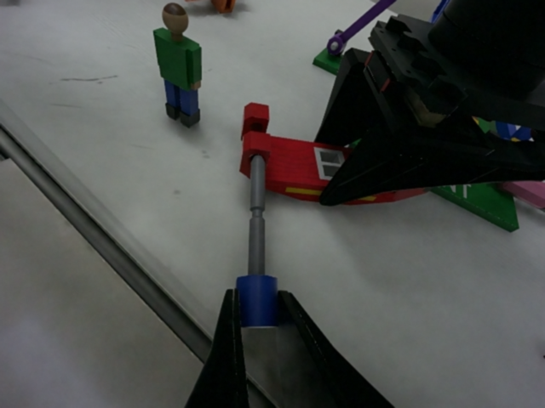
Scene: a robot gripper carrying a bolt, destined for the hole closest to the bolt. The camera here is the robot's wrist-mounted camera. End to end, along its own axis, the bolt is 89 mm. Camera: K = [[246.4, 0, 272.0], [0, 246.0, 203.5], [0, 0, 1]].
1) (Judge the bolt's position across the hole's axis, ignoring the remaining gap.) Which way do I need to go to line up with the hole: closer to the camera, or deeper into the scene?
Deeper into the scene.
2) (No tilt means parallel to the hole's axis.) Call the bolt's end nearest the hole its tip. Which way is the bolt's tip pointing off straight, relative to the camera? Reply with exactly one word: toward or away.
toward
